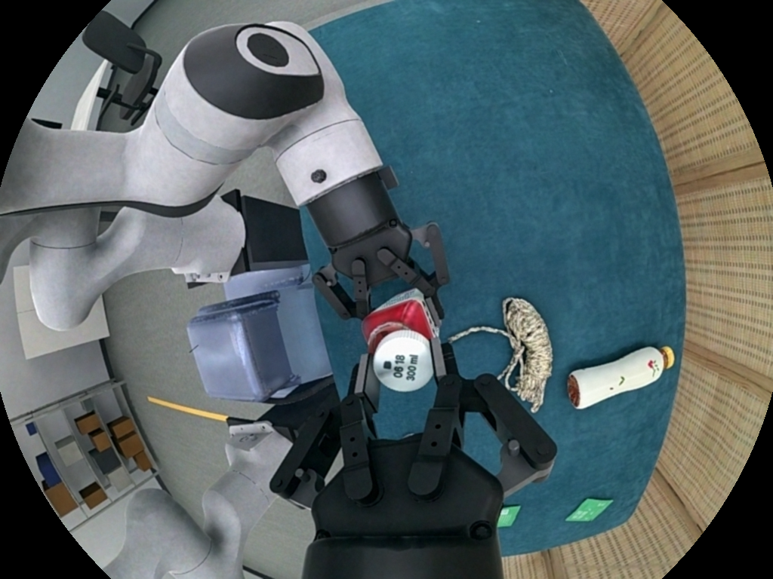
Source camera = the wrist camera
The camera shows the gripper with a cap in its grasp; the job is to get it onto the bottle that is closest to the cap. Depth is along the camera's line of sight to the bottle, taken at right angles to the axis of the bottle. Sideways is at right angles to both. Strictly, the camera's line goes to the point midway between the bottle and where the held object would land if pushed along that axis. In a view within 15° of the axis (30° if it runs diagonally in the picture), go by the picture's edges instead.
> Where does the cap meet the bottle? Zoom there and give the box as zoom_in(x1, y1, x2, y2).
zoom_in(340, 280, 480, 420)
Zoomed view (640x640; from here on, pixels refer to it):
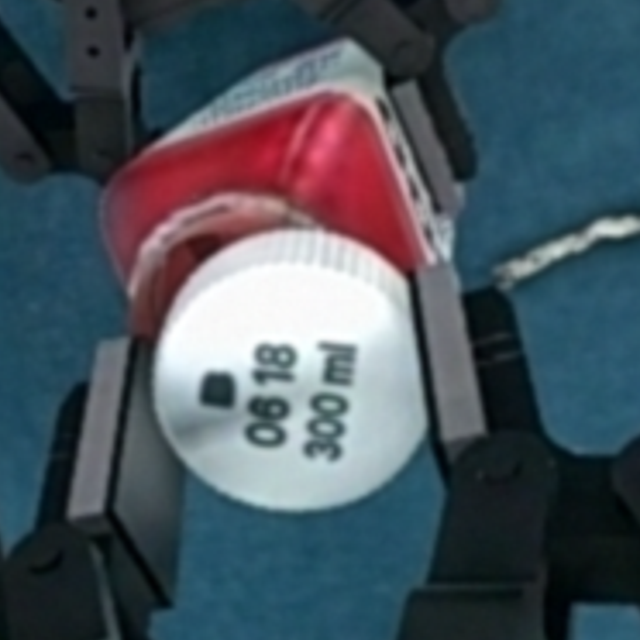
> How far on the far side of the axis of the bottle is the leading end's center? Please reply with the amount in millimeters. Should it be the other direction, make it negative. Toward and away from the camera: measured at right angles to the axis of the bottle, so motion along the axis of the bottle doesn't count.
-10.6
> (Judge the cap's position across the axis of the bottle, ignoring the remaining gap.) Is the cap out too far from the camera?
No
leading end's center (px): [299, 345]
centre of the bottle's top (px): [243, 306]
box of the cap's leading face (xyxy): [175, 228, 426, 453]
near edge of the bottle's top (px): [298, 205]
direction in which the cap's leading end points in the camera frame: [0.14, -0.21, 0.97]
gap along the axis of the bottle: 29.2 mm
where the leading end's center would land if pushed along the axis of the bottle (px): [326, 288]
